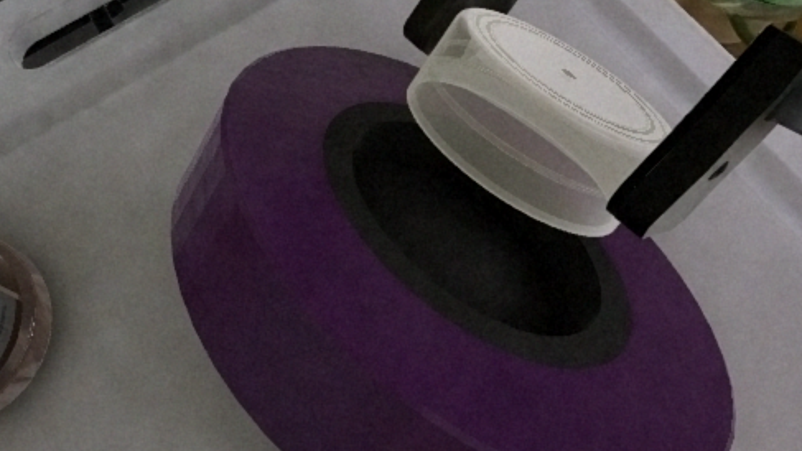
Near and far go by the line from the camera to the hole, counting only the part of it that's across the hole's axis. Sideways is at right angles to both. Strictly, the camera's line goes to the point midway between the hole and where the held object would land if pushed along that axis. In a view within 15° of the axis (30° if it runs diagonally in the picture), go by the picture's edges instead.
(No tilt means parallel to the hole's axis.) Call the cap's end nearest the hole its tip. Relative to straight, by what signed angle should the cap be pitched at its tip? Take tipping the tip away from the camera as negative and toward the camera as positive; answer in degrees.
-4°
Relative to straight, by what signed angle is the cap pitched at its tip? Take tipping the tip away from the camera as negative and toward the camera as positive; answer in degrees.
+4°
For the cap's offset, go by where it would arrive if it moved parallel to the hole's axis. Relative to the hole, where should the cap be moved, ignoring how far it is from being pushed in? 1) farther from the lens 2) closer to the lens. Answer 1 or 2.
2
